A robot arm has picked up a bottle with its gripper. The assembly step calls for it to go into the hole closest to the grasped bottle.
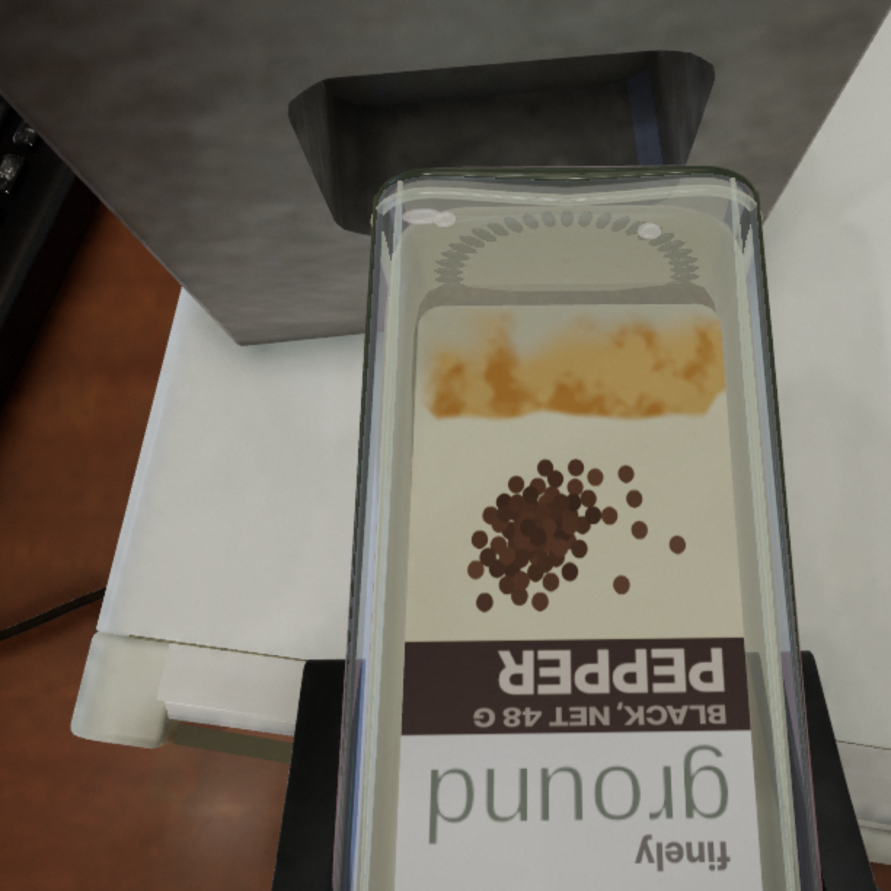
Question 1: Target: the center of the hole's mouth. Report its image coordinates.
[506, 157]
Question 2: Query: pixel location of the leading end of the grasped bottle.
[566, 251]
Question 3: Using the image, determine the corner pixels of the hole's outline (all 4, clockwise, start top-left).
[272, 82], [728, 43], [670, 209], [342, 240]
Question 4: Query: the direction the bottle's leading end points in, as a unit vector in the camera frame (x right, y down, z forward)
[-0.02, -0.92, 0.39]
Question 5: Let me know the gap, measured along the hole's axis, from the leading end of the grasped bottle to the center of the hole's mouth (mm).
13 mm
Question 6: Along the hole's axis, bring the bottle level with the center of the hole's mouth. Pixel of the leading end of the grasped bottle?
[554, 153]
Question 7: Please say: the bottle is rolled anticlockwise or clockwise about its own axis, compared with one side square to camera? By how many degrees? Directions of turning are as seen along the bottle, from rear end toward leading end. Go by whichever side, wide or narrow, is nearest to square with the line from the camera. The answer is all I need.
Clockwise, 1°
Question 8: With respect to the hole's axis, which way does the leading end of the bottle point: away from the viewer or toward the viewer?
Away
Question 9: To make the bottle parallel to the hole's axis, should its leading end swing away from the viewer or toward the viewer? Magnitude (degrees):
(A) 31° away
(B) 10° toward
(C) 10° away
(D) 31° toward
B
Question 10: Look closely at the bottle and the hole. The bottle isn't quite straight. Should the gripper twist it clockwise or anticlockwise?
clockwise
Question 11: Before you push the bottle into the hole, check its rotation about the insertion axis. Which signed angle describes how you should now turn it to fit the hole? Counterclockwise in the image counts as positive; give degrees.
-2°
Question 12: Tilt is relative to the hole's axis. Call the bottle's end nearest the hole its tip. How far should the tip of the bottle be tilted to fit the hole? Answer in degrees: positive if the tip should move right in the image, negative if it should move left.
-6°
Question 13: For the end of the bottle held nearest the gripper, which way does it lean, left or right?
left
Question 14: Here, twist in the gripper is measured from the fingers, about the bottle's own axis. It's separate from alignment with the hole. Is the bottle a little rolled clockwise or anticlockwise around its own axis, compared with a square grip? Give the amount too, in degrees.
Anticlockwise, 2°
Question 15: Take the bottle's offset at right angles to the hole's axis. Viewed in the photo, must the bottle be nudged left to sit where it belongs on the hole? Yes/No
Yes
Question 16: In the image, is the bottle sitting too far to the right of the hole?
Yes
